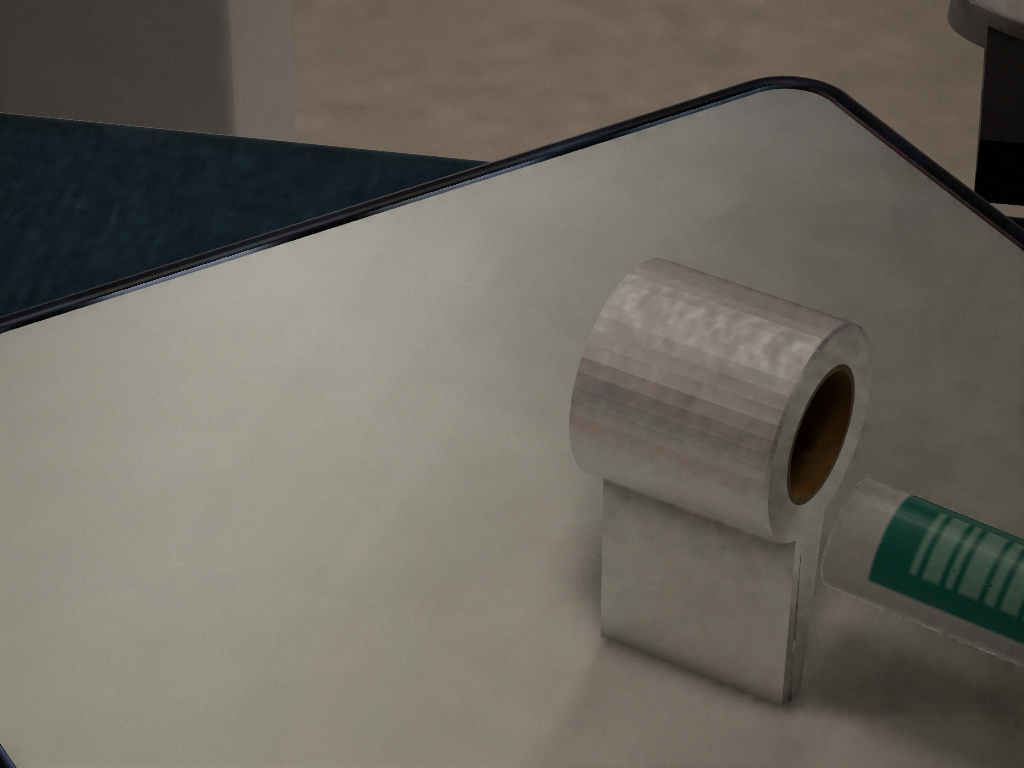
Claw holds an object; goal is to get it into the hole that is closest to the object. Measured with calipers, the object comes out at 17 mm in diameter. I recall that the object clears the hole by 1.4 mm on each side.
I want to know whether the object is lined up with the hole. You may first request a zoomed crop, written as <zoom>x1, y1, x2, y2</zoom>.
<zoom>544, 250, 1024, 730</zoom>
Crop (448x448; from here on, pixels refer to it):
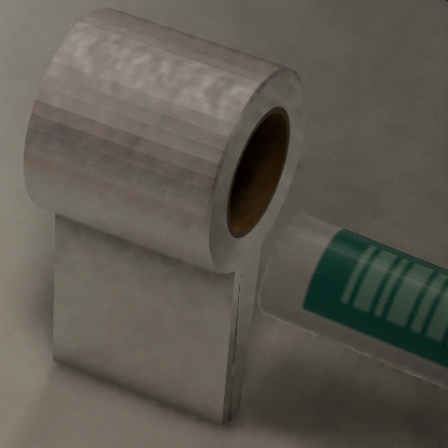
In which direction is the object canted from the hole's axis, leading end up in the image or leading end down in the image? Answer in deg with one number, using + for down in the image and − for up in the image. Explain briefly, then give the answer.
Leading end at (281, 262)
20 mm back along its center line: (398, 309)
If it were straight, that would be at (398, 304)
The difference has a component of 4.7 px down in the image
At about 6.51 px/mm, that's 4.7 / 6.51 = 0.7 mm
Its rear end leans asin(0.7 / 20) = 2° that way, so its leading end points up in the image
So: -2
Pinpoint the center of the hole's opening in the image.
(258, 172)
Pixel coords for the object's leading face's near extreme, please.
(267, 258)
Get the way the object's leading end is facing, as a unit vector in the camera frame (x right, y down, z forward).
[-0.86, -0.35, 0.36]
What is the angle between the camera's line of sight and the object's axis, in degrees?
75°
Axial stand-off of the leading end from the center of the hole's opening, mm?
8.0 mm
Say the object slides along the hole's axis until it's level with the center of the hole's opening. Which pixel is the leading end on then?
(235, 245)
